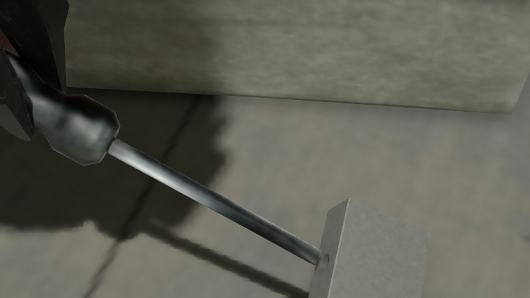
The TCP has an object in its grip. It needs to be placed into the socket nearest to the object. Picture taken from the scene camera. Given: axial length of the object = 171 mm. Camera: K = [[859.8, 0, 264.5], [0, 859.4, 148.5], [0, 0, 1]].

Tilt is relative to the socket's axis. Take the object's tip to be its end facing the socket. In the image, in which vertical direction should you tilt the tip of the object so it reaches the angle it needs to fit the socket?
Up

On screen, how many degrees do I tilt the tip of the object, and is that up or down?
6.8°, up

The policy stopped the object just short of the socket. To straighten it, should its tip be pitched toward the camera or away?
Its tip should be pitched away from the camera.

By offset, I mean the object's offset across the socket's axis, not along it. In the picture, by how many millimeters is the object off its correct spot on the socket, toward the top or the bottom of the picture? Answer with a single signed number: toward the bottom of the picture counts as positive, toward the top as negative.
-1 mm

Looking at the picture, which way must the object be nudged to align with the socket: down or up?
Down

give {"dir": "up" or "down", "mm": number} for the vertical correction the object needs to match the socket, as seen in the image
{"dir": "down", "mm": 1}

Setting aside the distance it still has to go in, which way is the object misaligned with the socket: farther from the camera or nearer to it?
Nearer

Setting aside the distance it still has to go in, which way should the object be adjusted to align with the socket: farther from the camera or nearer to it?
Farther
